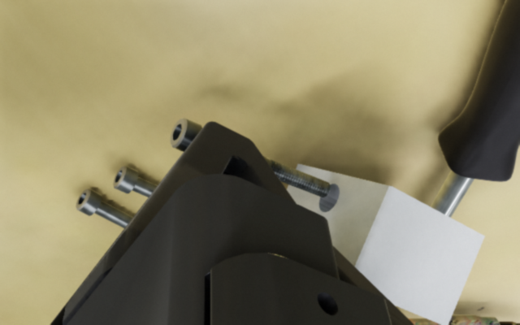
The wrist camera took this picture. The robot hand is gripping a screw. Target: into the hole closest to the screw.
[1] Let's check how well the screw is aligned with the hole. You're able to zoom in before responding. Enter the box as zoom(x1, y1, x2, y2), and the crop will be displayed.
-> zoom(240, 130, 350, 240)
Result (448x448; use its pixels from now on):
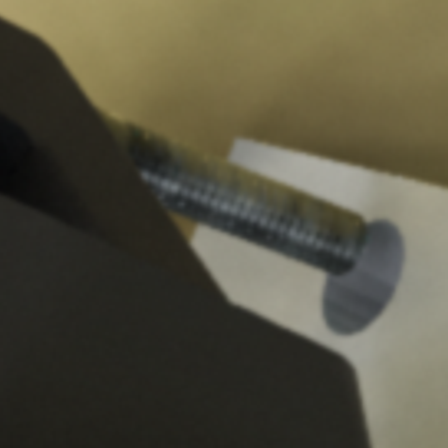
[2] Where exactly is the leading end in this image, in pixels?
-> (349, 245)
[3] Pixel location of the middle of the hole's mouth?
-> (362, 277)
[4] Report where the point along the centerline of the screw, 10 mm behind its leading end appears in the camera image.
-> (247, 205)
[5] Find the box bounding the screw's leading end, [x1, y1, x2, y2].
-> [327, 213, 372, 277]
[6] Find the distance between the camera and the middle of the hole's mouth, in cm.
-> 17.8 cm
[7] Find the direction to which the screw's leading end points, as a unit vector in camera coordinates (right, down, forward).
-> [0.80, 0.31, 0.51]
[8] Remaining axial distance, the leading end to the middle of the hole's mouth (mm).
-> 1.3 mm
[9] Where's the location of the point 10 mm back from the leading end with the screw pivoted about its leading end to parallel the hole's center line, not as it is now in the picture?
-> (245, 193)
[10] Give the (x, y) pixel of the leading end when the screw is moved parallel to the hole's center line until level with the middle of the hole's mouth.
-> (362, 251)
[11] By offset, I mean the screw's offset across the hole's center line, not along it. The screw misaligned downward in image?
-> No
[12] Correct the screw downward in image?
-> Yes
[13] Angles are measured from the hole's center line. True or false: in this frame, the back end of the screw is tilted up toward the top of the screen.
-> False
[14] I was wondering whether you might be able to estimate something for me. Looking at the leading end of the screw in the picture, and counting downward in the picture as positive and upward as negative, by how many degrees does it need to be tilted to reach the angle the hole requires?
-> +4°
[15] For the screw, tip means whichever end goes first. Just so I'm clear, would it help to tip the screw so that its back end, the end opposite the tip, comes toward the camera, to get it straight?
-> No
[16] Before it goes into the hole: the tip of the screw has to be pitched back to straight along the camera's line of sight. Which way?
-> Toward the lens
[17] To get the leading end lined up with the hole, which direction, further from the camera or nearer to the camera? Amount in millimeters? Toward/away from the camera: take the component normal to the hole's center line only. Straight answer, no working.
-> nearer, 1.6 mm
